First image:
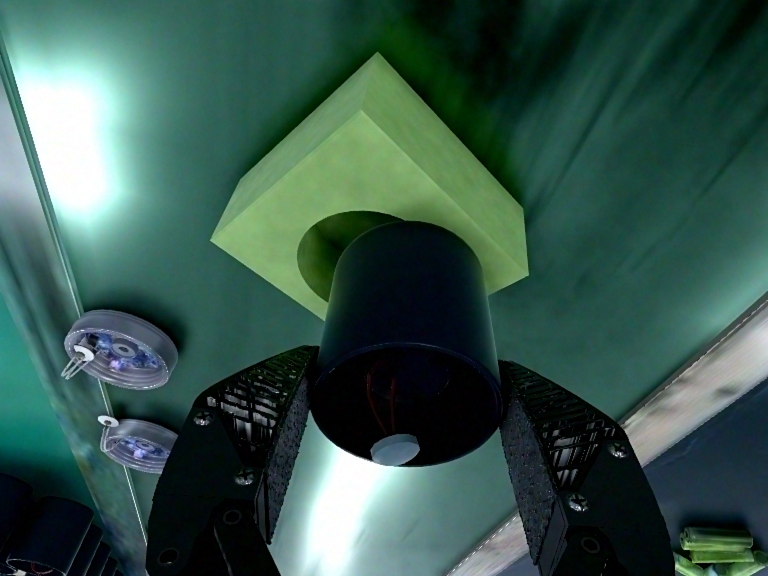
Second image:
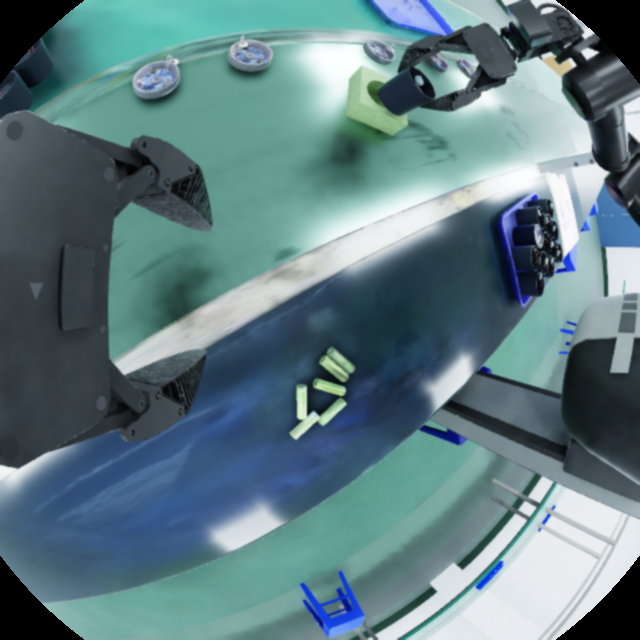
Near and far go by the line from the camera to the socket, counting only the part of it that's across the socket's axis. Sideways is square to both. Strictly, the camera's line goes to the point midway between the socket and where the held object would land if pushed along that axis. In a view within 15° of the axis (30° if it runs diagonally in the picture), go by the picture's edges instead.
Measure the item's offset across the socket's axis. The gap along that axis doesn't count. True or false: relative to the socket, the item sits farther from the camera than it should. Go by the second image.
False

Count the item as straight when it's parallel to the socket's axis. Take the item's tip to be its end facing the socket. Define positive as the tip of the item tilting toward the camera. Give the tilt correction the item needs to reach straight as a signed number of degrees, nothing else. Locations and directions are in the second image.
-7

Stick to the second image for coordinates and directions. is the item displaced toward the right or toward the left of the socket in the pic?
toward the right

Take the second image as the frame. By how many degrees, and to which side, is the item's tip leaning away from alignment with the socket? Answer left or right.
6 degrees, left
